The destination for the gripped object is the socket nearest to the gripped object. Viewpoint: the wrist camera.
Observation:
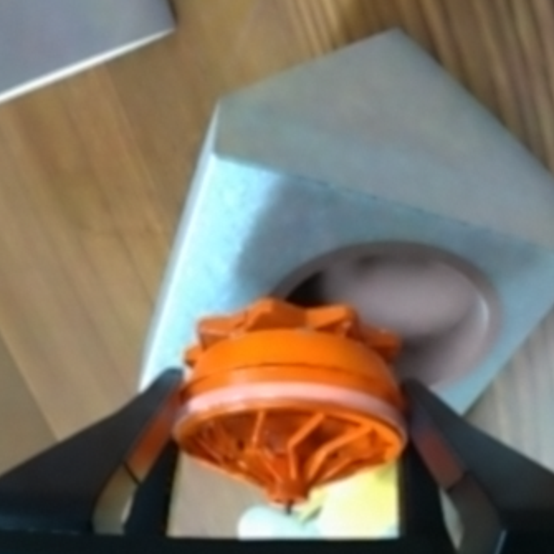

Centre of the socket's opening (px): (381, 333)
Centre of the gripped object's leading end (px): (292, 352)
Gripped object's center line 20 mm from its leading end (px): (290, 432)
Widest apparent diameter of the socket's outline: 215 px
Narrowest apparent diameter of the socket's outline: 142 px
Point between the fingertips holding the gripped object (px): (290, 396)
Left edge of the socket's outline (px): (273, 339)
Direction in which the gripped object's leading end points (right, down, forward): [0.03, -0.90, 0.44]
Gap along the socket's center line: 15.0 mm
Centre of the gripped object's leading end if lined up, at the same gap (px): (386, 379)
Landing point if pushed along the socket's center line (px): (292, 305)
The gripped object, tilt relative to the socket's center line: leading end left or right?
Right
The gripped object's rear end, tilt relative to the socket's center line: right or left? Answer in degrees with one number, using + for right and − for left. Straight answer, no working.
-3
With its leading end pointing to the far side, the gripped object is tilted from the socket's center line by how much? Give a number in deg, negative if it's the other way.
-14
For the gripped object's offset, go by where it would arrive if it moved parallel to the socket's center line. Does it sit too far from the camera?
No.
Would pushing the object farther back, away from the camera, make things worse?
No
